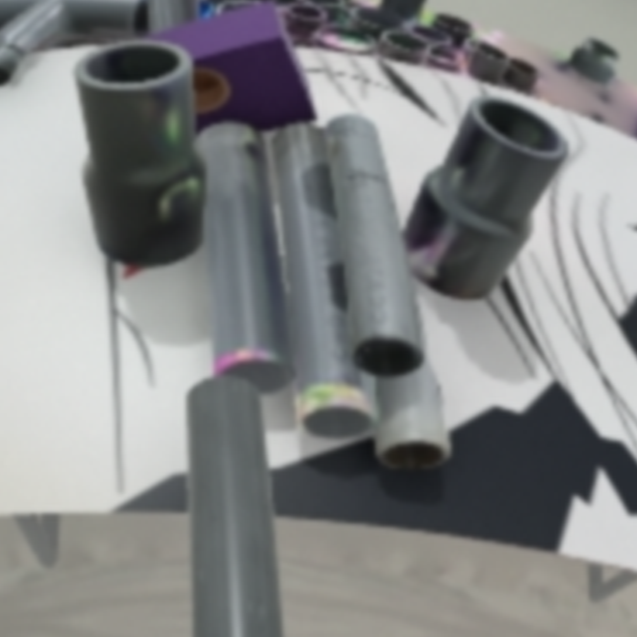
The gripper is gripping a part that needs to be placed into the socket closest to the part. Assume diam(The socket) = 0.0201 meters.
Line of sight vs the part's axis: 46 degrees
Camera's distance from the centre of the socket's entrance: 28.8 cm
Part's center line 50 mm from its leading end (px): [234, 563]
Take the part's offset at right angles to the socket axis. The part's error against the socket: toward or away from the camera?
Toward
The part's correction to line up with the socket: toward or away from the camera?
Away
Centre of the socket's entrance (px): [197, 90]
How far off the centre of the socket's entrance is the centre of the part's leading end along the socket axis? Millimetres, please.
Can't tell exactly at this size: about 139 to 169 mm. A closer look would help.
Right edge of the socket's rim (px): [223, 90]
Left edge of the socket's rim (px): [170, 91]
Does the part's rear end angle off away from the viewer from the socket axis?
No
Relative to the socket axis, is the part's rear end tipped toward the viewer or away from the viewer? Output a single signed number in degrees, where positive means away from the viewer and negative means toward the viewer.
-14
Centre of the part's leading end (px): [223, 399]
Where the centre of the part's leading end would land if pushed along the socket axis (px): [207, 79]
